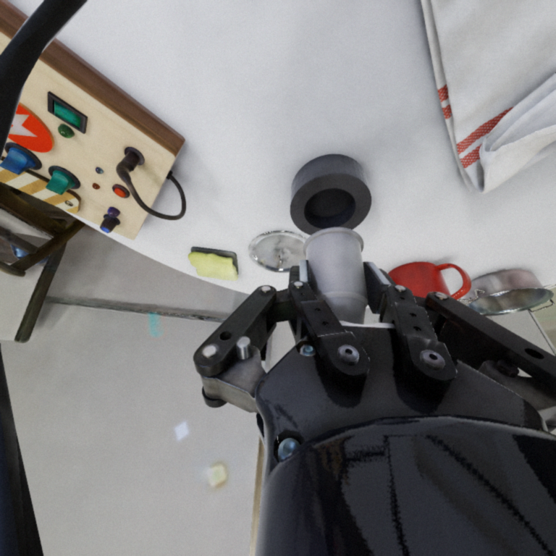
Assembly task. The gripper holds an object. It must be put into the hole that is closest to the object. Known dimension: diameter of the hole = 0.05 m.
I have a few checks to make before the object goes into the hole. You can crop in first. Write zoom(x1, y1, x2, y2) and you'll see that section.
zoom(210, 160, 440, 390)
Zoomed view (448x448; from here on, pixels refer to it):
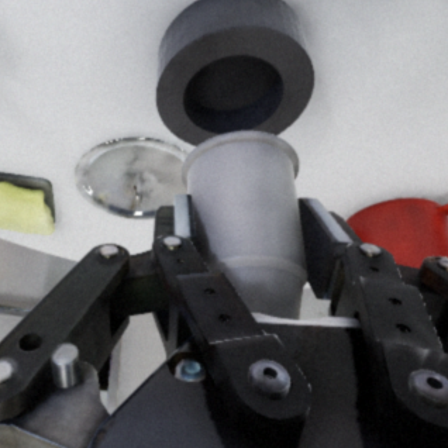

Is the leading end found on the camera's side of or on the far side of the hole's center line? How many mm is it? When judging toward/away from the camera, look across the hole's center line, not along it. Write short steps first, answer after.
Leading end at (238, 169), hole at (232, 98)
Gap along the axis ≈ 57.7 mm
Pushed straight in, it lands at (229, 77)
Its miss has a component of 20.9 px towards the camera
Scale that way ≈ 1.61 px/mm
Offset = 20.9 / 1.61 = 13.0 mm
=> 13.0 mm to the camera's side

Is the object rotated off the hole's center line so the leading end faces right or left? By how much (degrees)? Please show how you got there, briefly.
Leading end at (238, 169)
50 mm back along its center line: (247, 279)
If it were straight, that would be at (248, 279)
The difference has a component of 1.3 px left
At about 2.96 px/mm, that's 1.3 / 2.96 = 0.4 mm
Its tail end leans asin(0.4 / 50) = 0° that way
=> 0°

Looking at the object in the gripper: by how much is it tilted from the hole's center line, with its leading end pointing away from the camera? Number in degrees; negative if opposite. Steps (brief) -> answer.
Leading end at (238, 169)
50 mm back along its center line: (247, 279)
If it were straight, that would be at (248, 279)
The difference has a component of 0.7 px away from the camera
At about 1.23 px/mm, that's 0.7 / 1.23 = 0.6 mm
Its tail end leans asin(0.6 / 50) = 1° that way, so its leading end points towards the camera
=> -1

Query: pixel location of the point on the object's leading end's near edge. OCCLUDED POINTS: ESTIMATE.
(234, 129)

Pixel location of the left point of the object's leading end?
(182, 175)

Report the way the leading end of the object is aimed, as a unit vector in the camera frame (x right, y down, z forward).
[0.07, -0.85, 0.52]

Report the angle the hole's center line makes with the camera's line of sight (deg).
41
